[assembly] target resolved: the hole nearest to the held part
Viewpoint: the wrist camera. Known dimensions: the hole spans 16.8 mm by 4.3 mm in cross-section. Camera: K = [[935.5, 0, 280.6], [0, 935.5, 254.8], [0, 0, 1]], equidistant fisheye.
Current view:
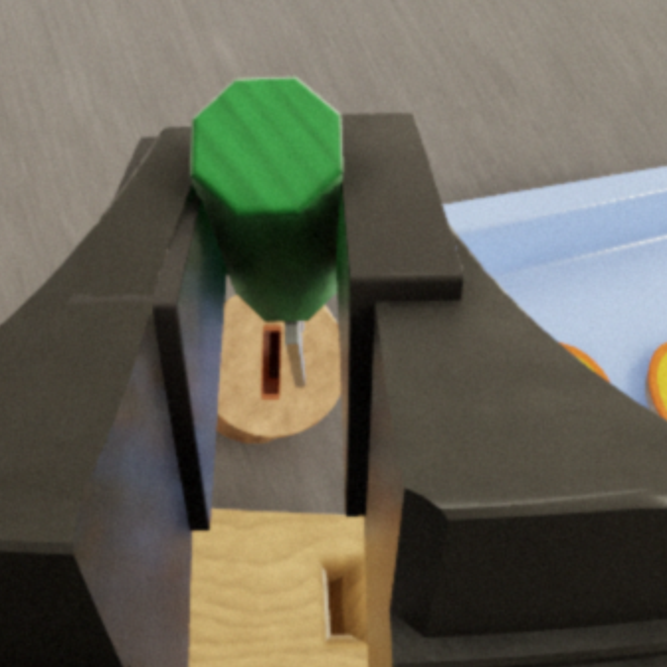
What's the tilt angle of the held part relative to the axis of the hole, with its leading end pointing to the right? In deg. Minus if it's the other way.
1.1

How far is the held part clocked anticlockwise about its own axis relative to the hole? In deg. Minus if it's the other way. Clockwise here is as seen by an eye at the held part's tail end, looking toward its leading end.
2.9

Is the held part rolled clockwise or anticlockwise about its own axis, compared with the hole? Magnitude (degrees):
anticlockwise, 2.9°

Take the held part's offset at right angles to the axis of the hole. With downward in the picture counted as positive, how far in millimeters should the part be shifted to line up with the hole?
+4.4 mm

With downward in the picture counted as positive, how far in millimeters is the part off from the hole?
-4.4 mm

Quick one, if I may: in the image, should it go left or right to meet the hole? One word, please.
left

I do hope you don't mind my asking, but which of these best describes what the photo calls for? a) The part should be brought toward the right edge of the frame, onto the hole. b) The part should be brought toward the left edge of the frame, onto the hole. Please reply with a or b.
b

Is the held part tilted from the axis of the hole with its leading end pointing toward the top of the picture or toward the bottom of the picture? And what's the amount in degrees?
down, 15.2°

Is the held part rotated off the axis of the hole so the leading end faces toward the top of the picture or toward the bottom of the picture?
down
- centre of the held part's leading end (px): [299, 355]
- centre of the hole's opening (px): [271, 362]
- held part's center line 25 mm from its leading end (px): [296, 333]
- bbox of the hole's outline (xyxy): [262, 330, 280, 394]
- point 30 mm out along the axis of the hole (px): [265, 374]
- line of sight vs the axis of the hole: 5.8°
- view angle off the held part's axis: 10.5°
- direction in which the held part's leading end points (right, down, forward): [0.05, 0.28, 0.96]
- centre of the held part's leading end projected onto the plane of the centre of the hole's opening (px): [300, 346]
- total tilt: 15.3°
